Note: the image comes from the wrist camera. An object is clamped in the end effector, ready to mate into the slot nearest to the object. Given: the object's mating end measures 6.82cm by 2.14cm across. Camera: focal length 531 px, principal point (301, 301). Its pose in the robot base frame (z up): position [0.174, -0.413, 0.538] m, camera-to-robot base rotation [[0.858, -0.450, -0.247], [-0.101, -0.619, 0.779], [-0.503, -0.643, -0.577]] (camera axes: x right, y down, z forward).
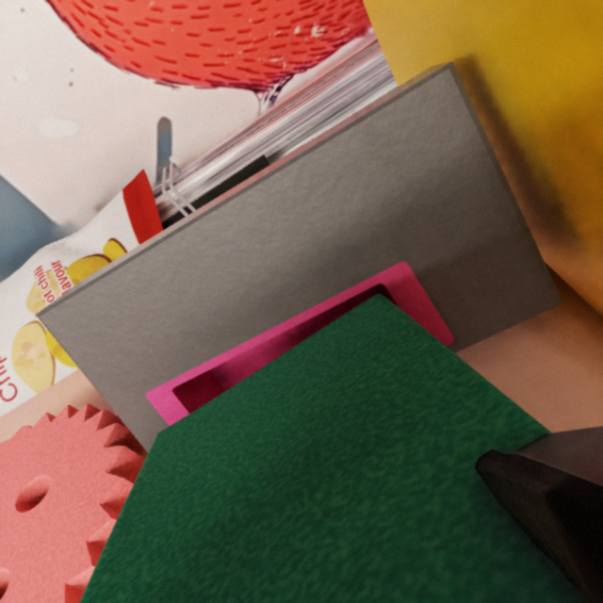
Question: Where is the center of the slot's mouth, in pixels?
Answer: (292, 369)
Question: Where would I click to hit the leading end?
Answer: (291, 393)
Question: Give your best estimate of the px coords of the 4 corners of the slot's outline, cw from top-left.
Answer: (170, 389), (385, 278), (423, 347), (213, 446)
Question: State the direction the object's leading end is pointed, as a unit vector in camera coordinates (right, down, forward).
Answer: [-0.06, -0.19, 0.98]
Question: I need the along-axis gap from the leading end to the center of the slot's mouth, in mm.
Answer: 13.3
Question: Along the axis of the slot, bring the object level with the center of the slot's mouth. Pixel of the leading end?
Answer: (295, 368)
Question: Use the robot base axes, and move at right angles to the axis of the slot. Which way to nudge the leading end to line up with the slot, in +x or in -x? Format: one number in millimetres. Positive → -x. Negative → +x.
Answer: 0.8
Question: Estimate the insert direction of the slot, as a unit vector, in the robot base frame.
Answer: [0.00, 0.94, -0.33]
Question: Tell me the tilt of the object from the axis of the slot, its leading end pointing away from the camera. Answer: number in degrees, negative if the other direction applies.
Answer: 12
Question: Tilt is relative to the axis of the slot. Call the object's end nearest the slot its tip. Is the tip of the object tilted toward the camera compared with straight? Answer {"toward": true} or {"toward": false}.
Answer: {"toward": false}
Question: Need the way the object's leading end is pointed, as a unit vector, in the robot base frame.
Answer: [-0.21, 0.89, -0.41]
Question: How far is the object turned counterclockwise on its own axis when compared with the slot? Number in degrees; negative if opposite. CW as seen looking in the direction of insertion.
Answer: 2
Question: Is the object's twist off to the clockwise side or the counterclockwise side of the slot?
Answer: counterclockwise
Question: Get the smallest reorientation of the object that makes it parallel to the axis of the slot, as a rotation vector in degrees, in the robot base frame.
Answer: [5, -4, -11]
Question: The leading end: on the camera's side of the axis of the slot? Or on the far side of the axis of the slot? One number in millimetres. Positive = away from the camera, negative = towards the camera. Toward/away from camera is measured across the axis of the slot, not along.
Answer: -0.4
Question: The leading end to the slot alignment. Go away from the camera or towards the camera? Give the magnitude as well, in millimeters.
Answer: 0.4 mm away
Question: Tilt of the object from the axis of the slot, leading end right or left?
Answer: Left
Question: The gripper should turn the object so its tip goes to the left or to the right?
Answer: So the tip goes to the right.
